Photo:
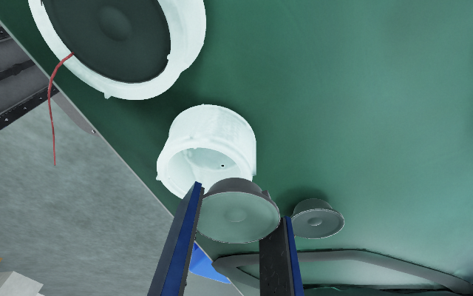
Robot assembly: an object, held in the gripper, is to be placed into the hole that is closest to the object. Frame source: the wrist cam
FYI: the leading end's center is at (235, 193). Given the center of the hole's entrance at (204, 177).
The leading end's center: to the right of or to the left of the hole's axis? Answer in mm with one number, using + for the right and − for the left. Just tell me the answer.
22
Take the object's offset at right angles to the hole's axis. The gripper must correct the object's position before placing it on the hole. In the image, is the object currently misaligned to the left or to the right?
To the right
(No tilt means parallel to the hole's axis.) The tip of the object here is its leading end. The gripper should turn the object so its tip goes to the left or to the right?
So the tip goes to the right.
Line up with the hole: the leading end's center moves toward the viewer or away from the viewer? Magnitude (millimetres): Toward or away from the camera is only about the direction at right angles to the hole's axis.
toward, 2 mm
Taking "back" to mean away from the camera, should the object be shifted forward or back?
forward
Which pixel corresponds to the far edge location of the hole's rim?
(202, 200)
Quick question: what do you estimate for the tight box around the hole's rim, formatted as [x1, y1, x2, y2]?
[166, 148, 241, 200]
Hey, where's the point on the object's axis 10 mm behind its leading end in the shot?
(235, 206)
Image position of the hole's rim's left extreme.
(166, 171)
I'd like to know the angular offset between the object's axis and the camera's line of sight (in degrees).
50.7°
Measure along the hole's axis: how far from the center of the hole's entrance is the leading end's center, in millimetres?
8 mm
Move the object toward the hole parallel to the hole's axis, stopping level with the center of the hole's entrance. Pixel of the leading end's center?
(236, 184)
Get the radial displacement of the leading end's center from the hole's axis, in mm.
22 mm
